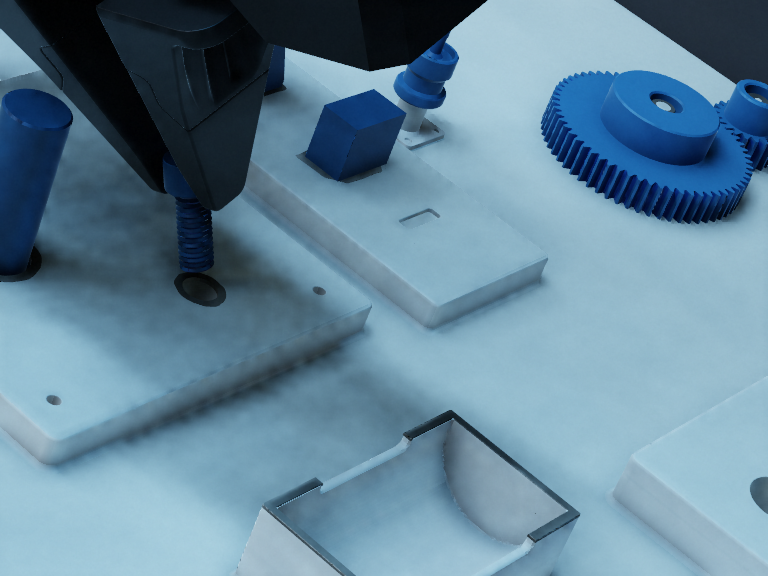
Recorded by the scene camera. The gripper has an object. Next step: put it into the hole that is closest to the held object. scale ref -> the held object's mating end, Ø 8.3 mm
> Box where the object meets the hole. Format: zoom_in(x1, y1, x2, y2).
zoom_in(150, 150, 330, 330)
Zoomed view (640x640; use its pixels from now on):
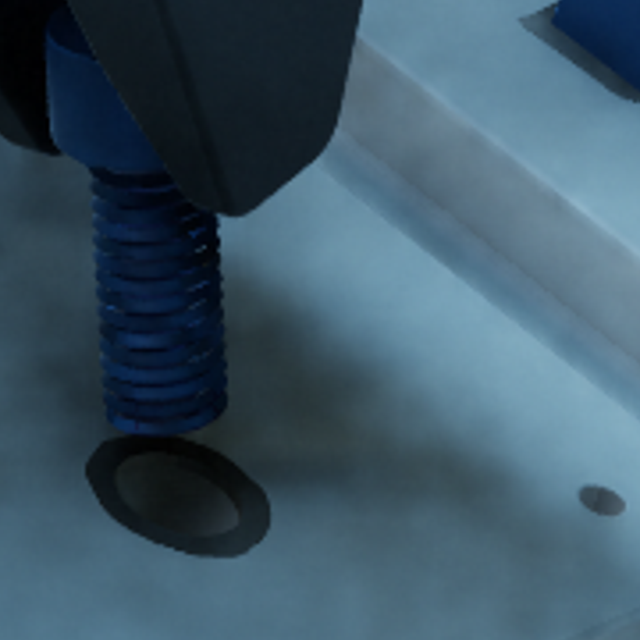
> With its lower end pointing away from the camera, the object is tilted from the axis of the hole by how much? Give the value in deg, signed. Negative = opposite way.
-5
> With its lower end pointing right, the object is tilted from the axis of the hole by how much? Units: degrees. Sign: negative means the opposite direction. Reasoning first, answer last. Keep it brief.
Lower end at (165, 408)
10 mm back along its center line: (158, 272)
If it were straight, that would be at (209, 288)
The difference has a component of 53.3 px left
At about 15.28 px/mm, that's 53.3 / 15.28 = 3.5 mm
Its tail end leans asin(3.5 / 10) = 20° that way, so its lower end points right
Answer: 20
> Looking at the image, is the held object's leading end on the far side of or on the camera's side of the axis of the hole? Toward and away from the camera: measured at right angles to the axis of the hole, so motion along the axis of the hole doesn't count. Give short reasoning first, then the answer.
Lower end at (165, 408), hole at (179, 494)
Gap along the axis ≈ 3.3 mm
Pushed straight in, it lands at (151, 447)
Its miss has a component of 34.4 px away from the camera
Scale that way ≈ 8.39 px/mm
Offset = 34.4 / 8.39 = 4.1 mm
Answer: Far side
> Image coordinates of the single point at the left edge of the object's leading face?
(103, 406)
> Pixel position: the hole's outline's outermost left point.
(115, 471)
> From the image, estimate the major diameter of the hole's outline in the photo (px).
133 px
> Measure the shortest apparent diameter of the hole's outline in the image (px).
74 px
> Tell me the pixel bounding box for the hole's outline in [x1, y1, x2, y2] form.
[115, 453, 242, 535]
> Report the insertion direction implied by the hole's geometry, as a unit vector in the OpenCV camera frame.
[-0.32, 0.78, 0.53]
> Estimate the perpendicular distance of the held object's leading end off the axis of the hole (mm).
4.9 mm
